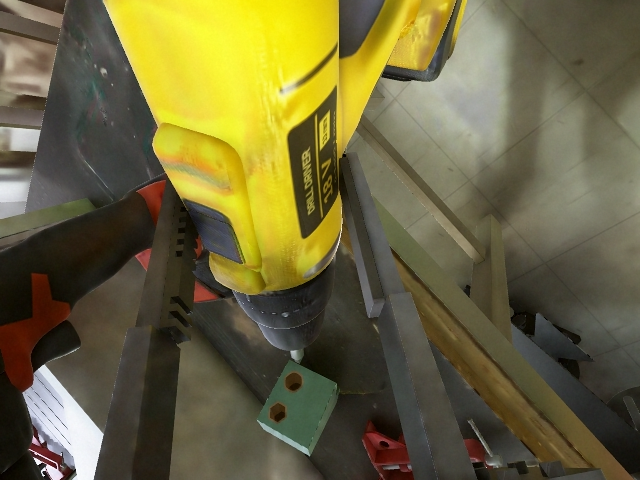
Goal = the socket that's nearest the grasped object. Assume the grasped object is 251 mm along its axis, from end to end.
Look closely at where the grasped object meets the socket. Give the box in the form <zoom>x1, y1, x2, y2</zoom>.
<zoom>240, 320, 340, 420</zoom>
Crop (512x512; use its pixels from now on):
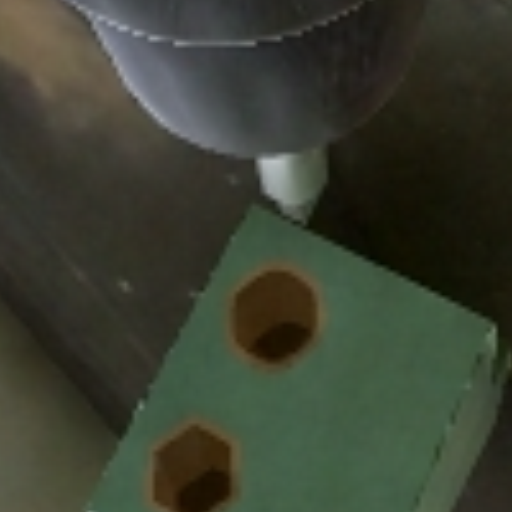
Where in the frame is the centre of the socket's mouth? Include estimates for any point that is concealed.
(274, 315)
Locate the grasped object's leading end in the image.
(302, 218)
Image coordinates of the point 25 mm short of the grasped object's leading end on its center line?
(290, 156)
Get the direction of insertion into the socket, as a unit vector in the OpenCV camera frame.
[0.01, 0.63, 0.78]
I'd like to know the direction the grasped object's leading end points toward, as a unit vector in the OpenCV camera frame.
[0.02, 0.63, 0.78]
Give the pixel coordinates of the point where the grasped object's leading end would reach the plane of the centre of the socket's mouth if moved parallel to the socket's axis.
(312, 274)
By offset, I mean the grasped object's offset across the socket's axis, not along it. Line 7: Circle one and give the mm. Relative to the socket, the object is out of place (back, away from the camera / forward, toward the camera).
Back, away from the camera, 4.6 mm
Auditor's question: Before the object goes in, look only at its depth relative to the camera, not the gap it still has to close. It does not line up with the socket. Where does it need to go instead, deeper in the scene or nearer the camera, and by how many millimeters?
Nearer the camera, 4.6 mm
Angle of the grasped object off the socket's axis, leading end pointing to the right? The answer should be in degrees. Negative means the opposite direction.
0.4
